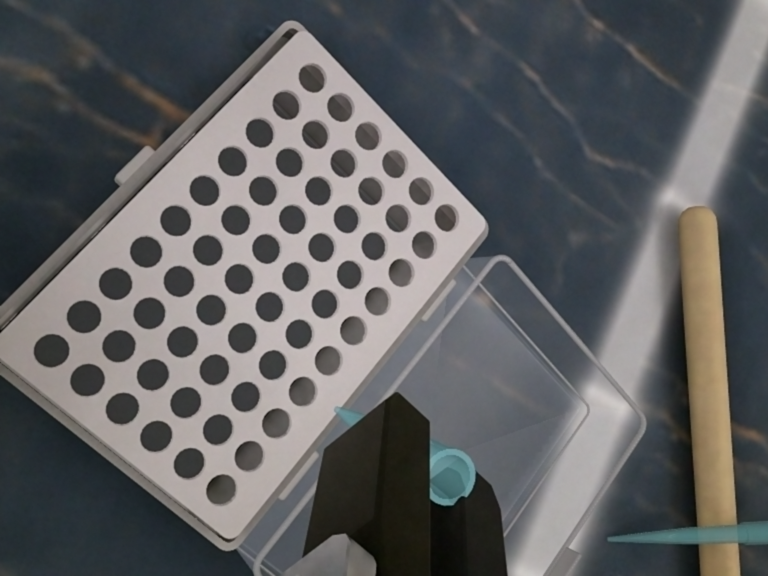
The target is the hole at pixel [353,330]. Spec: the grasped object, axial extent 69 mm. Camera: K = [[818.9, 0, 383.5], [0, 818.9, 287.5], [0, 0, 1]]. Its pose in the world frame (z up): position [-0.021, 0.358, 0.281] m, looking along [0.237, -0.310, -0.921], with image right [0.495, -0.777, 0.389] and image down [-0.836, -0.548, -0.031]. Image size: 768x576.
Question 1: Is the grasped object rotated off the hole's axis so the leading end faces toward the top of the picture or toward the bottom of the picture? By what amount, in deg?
up, 3°

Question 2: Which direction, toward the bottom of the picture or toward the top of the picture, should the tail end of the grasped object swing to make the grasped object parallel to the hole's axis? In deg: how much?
up, 3°

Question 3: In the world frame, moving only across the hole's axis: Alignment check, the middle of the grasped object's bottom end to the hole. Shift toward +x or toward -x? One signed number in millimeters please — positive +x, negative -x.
+21.3

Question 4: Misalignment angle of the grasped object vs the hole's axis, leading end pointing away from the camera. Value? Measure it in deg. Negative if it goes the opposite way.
+3

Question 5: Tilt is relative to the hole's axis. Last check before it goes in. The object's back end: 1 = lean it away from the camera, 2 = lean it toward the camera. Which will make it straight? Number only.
1

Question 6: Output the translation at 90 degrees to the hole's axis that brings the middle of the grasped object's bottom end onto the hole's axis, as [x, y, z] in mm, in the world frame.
[21.3, 1.9, 0.0]

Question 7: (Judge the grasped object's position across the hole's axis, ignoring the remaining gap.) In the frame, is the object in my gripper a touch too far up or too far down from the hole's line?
down

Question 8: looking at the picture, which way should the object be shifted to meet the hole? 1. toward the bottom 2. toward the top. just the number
2

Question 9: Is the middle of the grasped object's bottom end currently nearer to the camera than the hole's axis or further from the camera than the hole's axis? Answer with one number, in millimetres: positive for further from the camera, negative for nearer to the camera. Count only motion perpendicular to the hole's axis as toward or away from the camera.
-6.3

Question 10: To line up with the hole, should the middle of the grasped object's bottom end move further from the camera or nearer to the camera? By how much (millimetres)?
further, 6.3 mm

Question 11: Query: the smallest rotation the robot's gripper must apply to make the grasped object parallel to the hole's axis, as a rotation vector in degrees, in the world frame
[2, 4, 0]

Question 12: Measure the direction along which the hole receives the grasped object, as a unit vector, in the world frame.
[0.00, 0.00, -1.00]

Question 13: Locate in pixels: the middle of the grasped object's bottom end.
(336, 409)

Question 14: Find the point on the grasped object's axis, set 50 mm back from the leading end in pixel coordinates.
(409, 451)

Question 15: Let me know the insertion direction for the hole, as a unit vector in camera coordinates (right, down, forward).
[-0.39, 0.03, 0.92]

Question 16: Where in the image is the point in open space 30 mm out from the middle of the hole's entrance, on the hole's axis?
(399, 332)

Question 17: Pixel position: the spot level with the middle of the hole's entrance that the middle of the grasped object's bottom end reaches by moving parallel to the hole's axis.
(318, 403)
